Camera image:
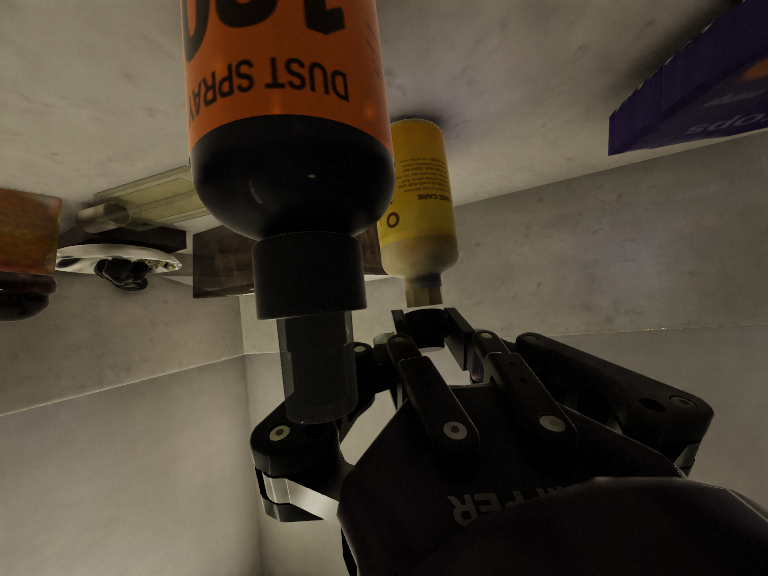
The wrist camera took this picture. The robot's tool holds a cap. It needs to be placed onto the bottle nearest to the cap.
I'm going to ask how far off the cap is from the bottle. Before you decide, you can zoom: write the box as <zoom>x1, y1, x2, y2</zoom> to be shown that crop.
<zoom>380, 260, 480, 360</zoom>
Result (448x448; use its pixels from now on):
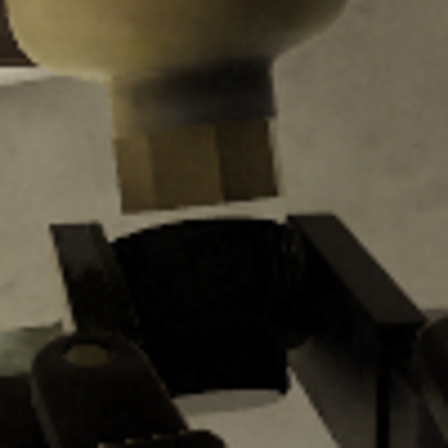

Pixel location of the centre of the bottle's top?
(204, 204)

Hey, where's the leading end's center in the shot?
(196, 248)

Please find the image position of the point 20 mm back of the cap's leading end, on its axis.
(216, 398)

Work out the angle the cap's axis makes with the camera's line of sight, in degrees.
74.0°

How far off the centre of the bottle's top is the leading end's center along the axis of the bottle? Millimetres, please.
5.6 mm

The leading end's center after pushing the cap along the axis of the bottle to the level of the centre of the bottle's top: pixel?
(190, 206)

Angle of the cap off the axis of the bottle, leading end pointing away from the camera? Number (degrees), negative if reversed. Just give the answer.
19.0

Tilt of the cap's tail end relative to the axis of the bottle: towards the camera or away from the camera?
Towards

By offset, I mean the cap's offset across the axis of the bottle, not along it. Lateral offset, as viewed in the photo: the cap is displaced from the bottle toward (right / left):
Left

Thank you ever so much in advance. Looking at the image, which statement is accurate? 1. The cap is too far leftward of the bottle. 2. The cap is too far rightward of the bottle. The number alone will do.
1

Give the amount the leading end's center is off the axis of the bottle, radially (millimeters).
1.8 mm

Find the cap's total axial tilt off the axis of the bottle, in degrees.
19.0°
